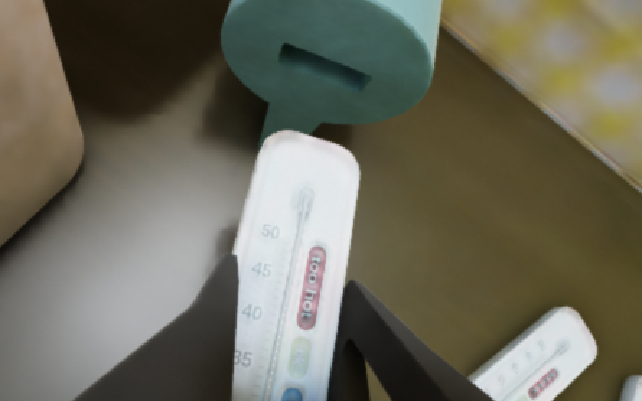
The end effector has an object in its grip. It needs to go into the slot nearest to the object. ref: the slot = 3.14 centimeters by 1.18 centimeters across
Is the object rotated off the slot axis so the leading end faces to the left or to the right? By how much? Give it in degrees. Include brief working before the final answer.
Leading end at (313, 143)
50 mm back along its center line: (278, 314)
If it were straight, that would be at (272, 314)
The difference has a component of 5.0 px to the right
At about 3.96 px/mm, that's 5.0 / 3.96 = 1.3 mm
Its back end leans asin(1.3 / 50) = 1° that way, so its leading end points to the left
Answer: Left, 1°
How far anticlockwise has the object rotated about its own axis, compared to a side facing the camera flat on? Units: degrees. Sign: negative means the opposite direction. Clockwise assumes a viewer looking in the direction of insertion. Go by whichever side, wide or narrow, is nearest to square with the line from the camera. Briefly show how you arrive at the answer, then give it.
Across its leading end, its midline runs from (277, 132) to (347, 154)
Square to the camera, that would run from (276, 136) to (349, 151)
So it's rolled about 12° clockwise
Answer: -12
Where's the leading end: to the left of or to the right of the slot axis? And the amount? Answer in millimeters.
Right, 2.1 mm
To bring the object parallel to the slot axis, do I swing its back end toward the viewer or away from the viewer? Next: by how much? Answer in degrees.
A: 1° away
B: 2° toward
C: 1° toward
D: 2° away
D
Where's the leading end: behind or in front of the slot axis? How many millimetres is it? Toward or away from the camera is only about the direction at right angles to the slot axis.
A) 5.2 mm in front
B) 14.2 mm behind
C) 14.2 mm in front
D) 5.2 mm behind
A
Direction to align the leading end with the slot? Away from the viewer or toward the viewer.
Away
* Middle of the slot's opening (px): (323, 69)
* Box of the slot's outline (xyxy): [275, 41, 373, 93]
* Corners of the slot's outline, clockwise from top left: (283, 41), (373, 76), (359, 93), (275, 62)
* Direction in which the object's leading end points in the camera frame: [0.17, -0.89, 0.43]
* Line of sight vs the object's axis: 61°
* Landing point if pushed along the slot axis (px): (332, 61)
